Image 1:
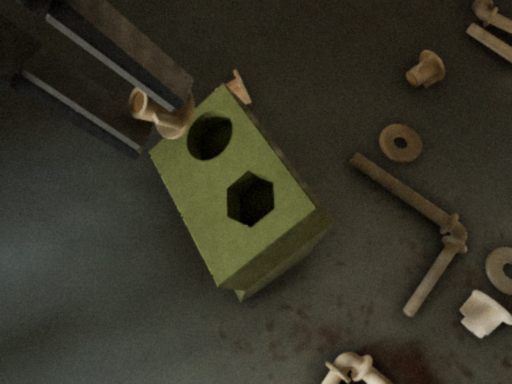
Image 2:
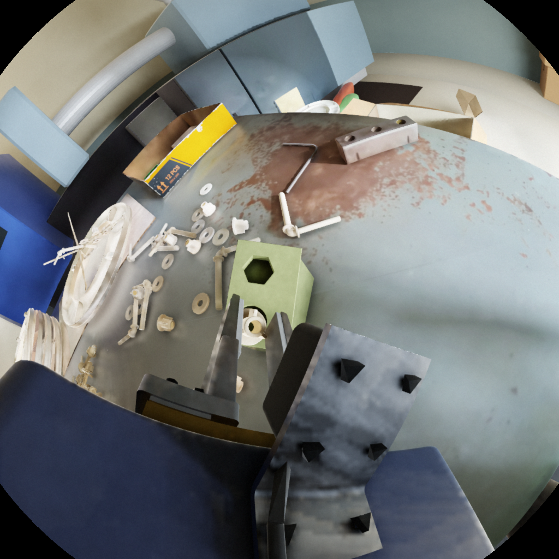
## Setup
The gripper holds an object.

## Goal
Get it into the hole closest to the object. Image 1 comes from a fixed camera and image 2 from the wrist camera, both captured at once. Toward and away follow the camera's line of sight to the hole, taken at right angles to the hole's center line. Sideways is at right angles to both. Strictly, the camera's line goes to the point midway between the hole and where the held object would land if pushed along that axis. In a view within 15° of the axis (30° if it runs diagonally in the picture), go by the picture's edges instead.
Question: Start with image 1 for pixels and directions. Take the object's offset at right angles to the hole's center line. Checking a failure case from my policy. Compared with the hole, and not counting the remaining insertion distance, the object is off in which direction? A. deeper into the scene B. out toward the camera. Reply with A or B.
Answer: A
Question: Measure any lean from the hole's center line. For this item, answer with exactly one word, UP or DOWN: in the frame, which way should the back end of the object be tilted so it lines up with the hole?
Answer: UP
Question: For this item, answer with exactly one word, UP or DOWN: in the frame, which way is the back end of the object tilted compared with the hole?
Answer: DOWN
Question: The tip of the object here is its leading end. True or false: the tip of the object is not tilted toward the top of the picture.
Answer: False
